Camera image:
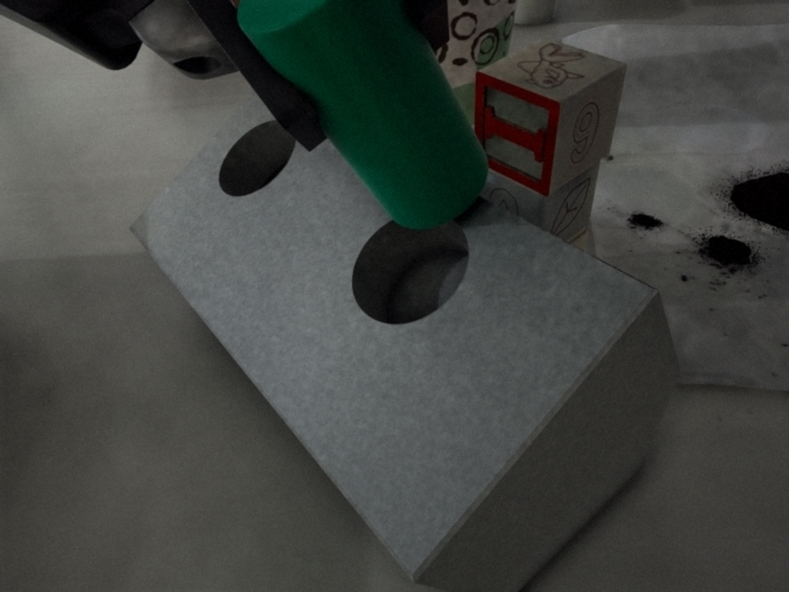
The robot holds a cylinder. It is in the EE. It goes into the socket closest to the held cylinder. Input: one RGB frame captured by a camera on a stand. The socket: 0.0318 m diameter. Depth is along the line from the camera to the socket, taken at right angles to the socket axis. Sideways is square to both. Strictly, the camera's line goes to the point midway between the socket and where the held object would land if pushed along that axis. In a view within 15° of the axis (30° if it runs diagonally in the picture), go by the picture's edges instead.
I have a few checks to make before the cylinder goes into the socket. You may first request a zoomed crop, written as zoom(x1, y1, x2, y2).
zoom(190, 0, 670, 480)
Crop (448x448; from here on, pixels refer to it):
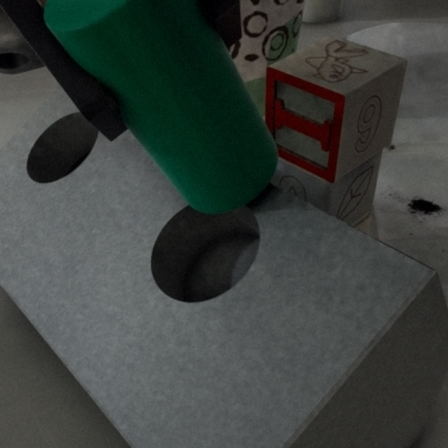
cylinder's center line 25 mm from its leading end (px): (185, 104)

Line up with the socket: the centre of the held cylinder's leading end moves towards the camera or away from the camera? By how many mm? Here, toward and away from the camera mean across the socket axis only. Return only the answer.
14.7 mm towards

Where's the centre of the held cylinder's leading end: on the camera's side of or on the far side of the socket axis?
far side
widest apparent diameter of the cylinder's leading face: 107 px
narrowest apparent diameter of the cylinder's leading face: 73 px
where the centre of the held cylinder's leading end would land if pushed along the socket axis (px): (231, 174)
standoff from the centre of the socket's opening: 1.9 mm
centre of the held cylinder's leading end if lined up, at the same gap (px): (199, 243)
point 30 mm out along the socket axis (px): (142, 178)
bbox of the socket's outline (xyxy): [150, 196, 259, 302]

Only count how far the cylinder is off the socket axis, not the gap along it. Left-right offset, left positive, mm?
-17.6 mm

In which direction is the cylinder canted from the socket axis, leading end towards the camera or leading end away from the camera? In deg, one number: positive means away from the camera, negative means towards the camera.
-1.2
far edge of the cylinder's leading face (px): (206, 143)
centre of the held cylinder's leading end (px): (228, 170)
